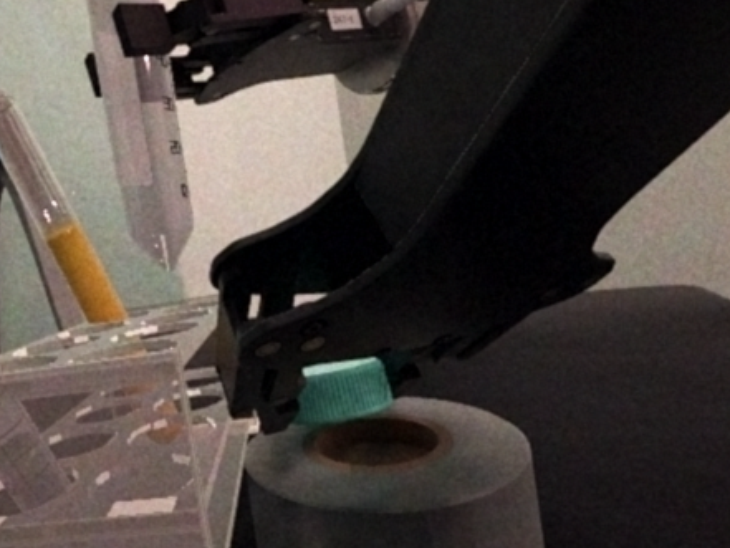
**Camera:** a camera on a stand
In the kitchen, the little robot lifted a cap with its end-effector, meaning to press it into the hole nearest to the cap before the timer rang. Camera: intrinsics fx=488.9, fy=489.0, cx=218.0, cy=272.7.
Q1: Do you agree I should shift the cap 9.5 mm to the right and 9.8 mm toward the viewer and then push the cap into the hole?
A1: No. Tilt the cap's tail end 5 degrees to the right and 9 degrees toward the viewer, pivoting on its bottom. Then make that move, and guide it straight in.
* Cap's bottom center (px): (337, 410)
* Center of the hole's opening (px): (374, 439)
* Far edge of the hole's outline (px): (369, 418)
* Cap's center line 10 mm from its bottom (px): (330, 379)
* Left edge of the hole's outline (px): (314, 443)
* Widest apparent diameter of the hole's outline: 124 px
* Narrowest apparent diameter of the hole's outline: 48 px
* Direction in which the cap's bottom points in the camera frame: [0.20, 0.97, -0.14]
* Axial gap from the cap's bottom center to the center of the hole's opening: 5.9 mm
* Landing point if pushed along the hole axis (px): (340, 429)
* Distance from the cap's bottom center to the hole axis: 13.6 mm
